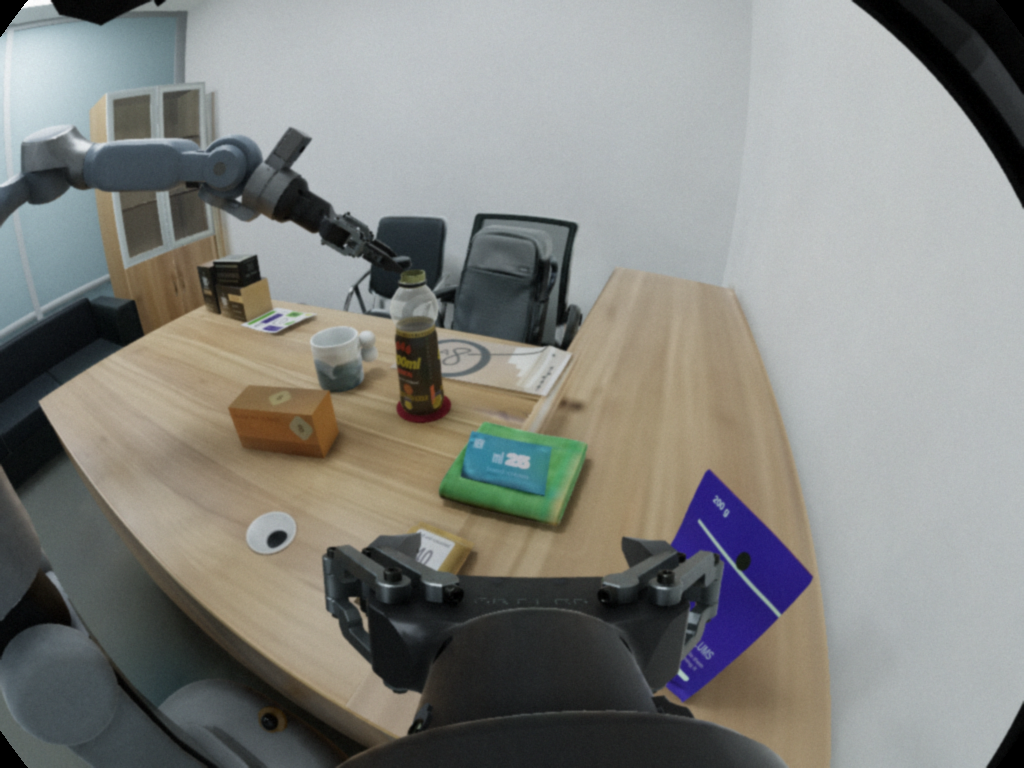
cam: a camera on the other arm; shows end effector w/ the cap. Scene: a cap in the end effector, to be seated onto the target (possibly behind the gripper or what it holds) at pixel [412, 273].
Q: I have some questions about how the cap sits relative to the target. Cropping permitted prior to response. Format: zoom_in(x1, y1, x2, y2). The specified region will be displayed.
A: zoom_in(360, 210, 460, 310)
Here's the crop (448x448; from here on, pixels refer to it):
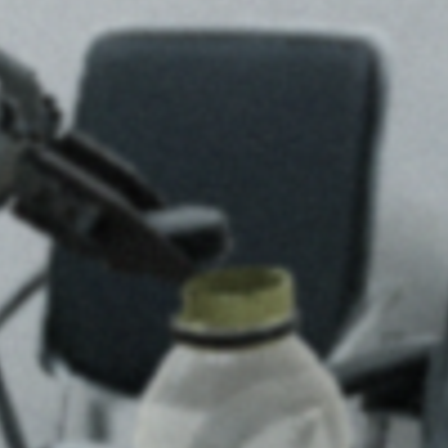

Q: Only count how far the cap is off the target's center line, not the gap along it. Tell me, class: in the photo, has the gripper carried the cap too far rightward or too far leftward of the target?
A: It has carried it too far leftward.

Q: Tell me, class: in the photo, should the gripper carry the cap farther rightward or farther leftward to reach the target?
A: It should carry it farther rightward.
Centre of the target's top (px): (237, 282)
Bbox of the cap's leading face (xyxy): [104, 244, 231, 274]
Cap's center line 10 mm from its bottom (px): (165, 228)
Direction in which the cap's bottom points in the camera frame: [0.02, 0.88, 0.47]
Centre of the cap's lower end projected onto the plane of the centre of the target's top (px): (169, 285)
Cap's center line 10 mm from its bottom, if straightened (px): (166, 229)
